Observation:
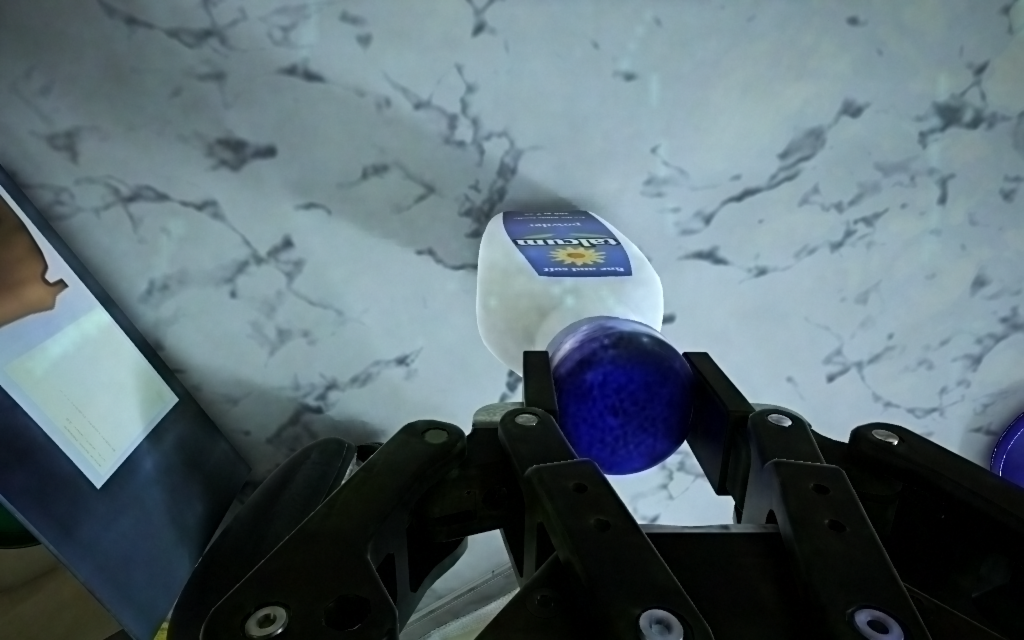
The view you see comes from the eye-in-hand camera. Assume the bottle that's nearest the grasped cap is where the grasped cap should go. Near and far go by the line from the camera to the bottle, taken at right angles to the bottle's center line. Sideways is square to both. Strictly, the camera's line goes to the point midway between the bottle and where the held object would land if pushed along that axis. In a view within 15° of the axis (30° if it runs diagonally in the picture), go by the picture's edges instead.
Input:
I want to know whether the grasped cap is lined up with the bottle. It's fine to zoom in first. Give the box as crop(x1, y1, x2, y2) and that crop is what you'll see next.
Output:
crop(480, 270, 730, 520)
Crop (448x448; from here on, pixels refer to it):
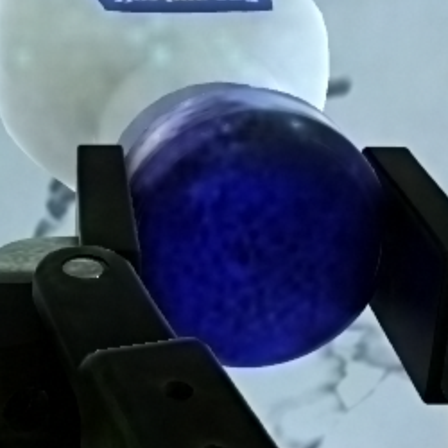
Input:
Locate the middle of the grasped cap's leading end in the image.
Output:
[237, 208]
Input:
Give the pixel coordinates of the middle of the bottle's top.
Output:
[210, 180]
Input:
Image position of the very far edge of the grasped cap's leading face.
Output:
[286, 314]
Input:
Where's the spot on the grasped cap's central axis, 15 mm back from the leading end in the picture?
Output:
[256, 247]
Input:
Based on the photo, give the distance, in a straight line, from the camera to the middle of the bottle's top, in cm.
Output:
18.7 cm
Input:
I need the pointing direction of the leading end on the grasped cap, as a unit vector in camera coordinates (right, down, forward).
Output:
[-0.02, -0.26, 0.97]
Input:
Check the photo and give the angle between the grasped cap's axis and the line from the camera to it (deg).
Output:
24 degrees
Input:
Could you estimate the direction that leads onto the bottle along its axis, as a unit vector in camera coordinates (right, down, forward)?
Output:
[-0.07, -0.37, 0.92]
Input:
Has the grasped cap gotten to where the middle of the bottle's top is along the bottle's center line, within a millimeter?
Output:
No
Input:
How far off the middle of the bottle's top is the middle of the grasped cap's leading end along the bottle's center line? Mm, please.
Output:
16.3 mm
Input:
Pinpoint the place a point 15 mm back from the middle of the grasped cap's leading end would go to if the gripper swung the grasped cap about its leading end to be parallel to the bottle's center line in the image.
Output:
[261, 258]
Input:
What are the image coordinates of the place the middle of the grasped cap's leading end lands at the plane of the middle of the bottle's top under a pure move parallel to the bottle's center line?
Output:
[215, 163]
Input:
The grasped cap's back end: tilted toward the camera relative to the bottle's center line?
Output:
Yes
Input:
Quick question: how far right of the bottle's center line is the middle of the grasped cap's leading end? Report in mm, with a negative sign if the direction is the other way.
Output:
1.9
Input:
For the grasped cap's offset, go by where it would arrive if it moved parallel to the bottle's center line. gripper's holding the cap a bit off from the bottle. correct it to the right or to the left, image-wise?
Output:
to the left
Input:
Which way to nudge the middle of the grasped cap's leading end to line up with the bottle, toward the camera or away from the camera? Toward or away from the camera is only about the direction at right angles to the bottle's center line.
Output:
Away
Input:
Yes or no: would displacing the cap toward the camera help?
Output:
No
